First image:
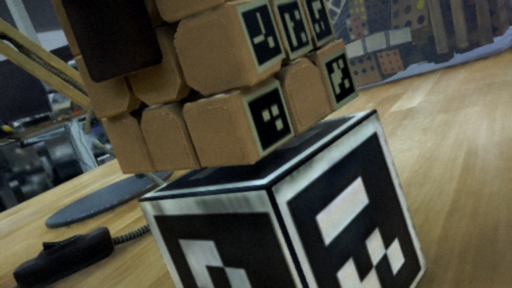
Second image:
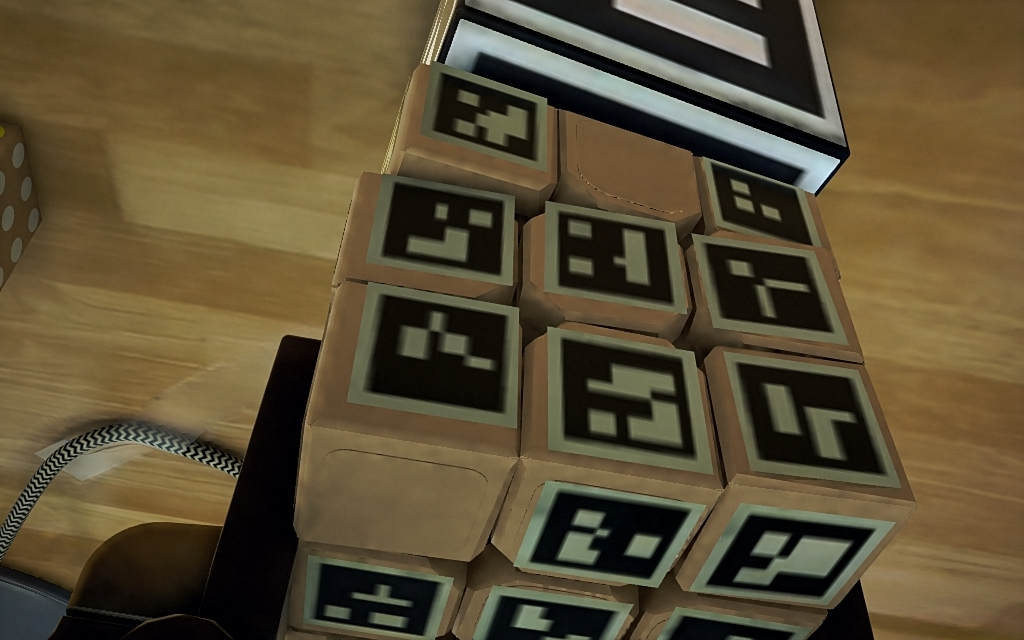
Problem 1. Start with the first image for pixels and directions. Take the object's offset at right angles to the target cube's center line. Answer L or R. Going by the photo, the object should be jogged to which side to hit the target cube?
R
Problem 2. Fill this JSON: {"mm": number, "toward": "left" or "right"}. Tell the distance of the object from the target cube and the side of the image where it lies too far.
{"mm": 2, "toward": "left"}
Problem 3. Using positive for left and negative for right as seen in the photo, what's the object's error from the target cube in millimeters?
+2 mm
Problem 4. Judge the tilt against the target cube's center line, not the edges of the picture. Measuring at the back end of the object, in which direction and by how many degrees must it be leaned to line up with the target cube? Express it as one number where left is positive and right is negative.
+3°
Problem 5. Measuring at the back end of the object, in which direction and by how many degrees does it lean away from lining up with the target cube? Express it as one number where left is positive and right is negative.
-3°
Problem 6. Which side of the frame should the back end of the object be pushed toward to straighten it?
Left
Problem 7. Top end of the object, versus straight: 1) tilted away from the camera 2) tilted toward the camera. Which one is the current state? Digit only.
2
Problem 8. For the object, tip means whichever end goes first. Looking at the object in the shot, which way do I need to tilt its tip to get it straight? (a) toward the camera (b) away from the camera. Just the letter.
a
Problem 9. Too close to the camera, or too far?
Too far.
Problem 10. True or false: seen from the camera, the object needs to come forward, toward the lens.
True
